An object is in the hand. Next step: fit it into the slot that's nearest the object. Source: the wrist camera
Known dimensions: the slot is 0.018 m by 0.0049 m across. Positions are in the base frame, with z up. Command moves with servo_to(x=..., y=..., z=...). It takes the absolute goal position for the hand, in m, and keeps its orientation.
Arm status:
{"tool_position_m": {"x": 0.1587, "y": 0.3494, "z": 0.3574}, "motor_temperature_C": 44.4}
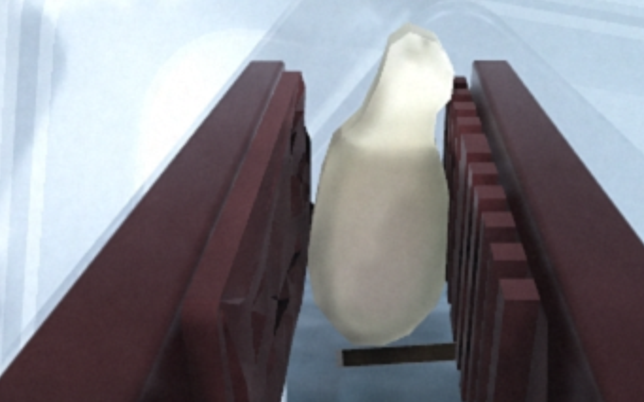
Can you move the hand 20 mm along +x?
servo_to(x=0.1787, y=0.3494, z=0.3574)
